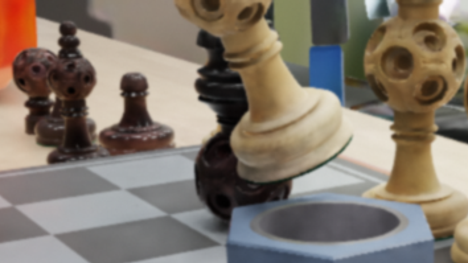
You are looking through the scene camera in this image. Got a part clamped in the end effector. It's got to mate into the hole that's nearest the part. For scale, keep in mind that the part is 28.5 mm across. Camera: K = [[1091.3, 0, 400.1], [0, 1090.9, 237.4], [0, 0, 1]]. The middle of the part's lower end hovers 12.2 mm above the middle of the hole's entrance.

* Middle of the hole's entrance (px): (329, 221)
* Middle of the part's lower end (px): (296, 151)
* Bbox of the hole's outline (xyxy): [259, 202, 400, 242]
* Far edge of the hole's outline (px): (328, 202)
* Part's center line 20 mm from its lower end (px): (263, 75)
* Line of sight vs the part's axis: 67 degrees
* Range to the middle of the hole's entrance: 24.2 cm
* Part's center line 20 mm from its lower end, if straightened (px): (295, 64)
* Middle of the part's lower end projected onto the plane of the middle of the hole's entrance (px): (297, 202)
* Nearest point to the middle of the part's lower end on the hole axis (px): (328, 167)
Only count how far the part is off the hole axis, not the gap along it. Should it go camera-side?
Yes.
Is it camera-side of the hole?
No.
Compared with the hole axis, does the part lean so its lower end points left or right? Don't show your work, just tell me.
Right
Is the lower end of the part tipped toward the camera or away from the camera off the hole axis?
Away
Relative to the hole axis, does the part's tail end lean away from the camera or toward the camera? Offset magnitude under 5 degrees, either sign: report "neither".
Toward
